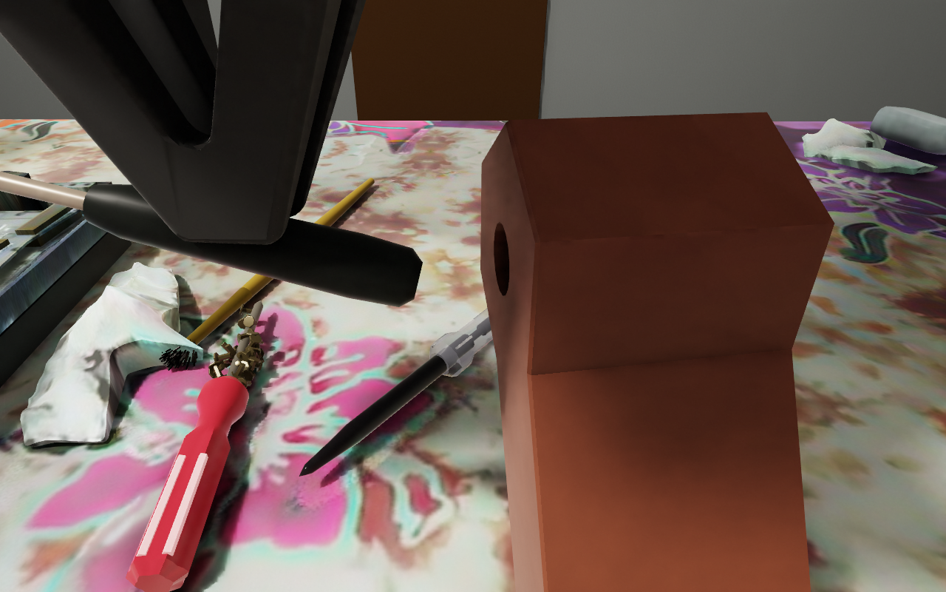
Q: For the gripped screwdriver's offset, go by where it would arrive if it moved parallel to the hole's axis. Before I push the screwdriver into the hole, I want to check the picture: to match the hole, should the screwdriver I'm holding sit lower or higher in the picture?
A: higher
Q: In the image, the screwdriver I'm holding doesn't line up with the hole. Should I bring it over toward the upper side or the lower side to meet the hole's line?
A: upper
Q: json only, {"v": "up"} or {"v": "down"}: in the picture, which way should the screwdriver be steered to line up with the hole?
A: {"v": "up"}
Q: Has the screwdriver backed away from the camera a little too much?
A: No
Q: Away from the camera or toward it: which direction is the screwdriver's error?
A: Toward the camera.
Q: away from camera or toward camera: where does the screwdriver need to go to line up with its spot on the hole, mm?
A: away from camera, 8.9 mm
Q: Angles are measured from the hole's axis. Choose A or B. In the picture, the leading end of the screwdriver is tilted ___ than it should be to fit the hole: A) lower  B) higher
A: A
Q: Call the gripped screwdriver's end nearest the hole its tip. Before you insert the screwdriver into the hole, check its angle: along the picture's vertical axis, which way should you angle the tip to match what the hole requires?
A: Up
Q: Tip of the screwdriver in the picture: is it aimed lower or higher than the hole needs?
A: lower
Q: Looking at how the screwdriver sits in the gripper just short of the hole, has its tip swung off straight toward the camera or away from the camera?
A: Its tip has swung 3° toward the camera.
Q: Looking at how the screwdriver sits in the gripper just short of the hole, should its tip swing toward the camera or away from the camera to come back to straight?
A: Its tip should swing 3° away from the camera.
